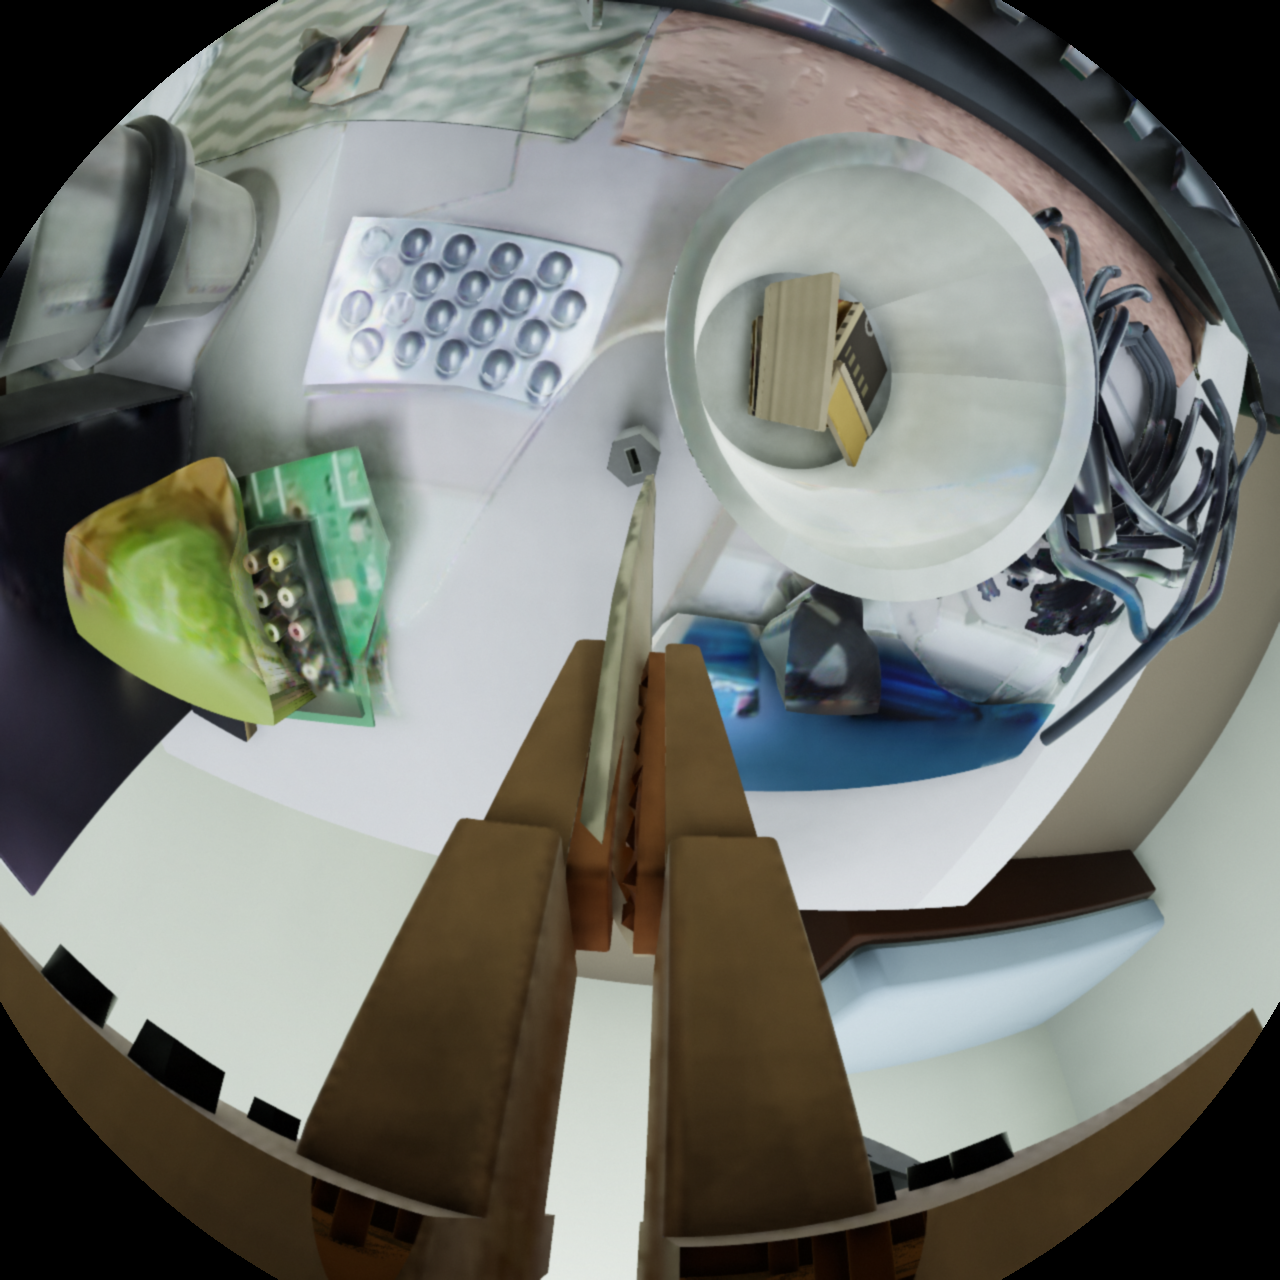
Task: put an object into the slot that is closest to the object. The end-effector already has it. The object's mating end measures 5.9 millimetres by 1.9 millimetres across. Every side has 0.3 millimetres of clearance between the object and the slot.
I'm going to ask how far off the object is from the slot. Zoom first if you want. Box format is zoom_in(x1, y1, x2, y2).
zoom_in(590, 430, 690, 530)
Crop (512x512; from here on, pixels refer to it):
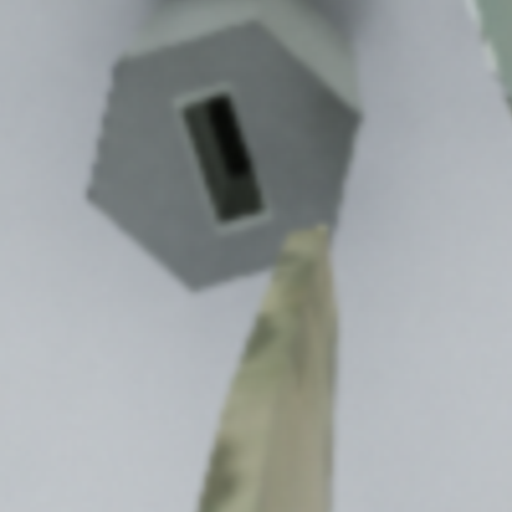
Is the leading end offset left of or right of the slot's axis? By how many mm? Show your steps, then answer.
Leading end at [309, 240], slot at [223, 158]
Gap along the axis ≈ 7.7 mm
Pushed straight in, it lands at [309, 215]
Its miss has a component of 86.6 px right
Scale that way ≈ 19.1 px/mm
Offset = 86.6 / 19.1 = 4.5 mm
Answer: Right, 4.5 mm
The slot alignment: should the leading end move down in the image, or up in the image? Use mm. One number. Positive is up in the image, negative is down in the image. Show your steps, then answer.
Leading end at [309, 240], slot at [223, 158]
Gap along the axis ≈ 7.7 mm
Pushed straight in, it lands at [309, 215]
Its miss has a component of 56.0 px down in the image
Scale that way ≈ 18.51 px/mm
Offset = 56.0 / 18.51 = 3.0 mm
Answer: 3.0
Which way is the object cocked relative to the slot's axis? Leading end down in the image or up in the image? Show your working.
Leading end at [309, 240]
30 mm back along its center line: [287, 467]
If it were straight, that would be at [304, 373]
The difference has a component of 95.1 px down in the image
At about 24.6 px/mm, that's 95.1 / 24.6 = 3.9 mm
Its back end leans asin(3.9 / 30) = 7° that way, so its leading end points up in the image
Answer: Up
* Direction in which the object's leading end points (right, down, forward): [0.05, -0.59, 0.81]
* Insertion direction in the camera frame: [0.03, -0.48, 0.88]
